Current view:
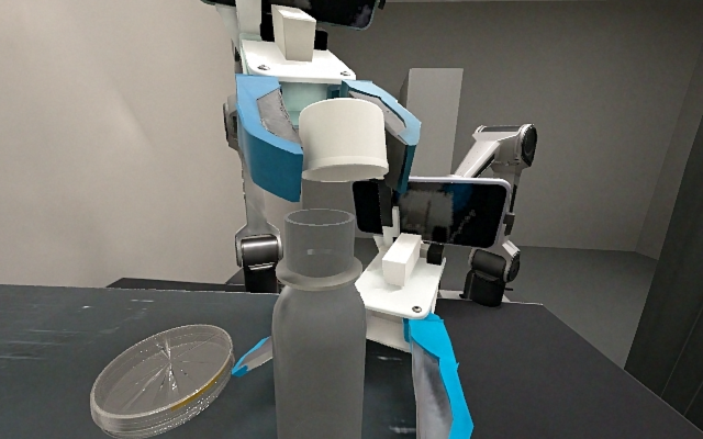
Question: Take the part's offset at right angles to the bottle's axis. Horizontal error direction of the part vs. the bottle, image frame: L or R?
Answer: R
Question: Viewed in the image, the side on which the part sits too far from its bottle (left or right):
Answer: Right
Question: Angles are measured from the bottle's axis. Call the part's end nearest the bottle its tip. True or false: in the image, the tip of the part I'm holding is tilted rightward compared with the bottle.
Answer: True
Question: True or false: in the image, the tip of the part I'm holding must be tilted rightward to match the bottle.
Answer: False
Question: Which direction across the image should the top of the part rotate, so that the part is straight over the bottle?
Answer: Right
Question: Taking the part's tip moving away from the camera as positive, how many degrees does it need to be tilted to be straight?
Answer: 15.6°
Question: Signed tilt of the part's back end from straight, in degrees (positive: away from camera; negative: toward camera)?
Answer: +15.6°
